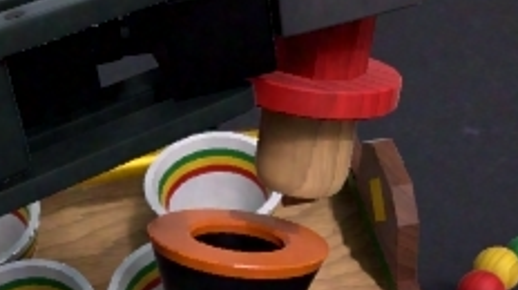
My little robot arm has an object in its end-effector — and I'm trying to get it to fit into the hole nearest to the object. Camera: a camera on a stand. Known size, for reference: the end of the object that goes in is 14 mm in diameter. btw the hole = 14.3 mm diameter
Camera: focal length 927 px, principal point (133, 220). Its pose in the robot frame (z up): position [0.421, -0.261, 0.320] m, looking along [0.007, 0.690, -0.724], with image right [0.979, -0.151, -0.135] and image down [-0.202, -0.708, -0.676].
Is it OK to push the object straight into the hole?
No. Tilt the object's rear end 7.9 degrees away from the camera, pivoting on its leading end. Shift the object 0.008 m left and 0.002 m towards the camera. Then push it straight in.
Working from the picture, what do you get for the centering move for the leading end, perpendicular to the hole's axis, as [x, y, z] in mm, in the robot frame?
[-7.9, 1.3, 1.8]
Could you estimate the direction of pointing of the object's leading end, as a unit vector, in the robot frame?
[-0.25, -0.34, -0.91]
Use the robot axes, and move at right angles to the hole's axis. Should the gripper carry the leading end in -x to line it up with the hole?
Yes
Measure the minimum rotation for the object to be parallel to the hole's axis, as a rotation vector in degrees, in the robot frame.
[-7, 2, 1]
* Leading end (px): (298, 182)
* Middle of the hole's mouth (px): (238, 234)
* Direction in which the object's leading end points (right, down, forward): [-0.07, 0.90, 0.43]
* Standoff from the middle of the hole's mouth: 0.009 m
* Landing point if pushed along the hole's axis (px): (290, 238)
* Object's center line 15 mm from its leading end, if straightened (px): (312, 83)
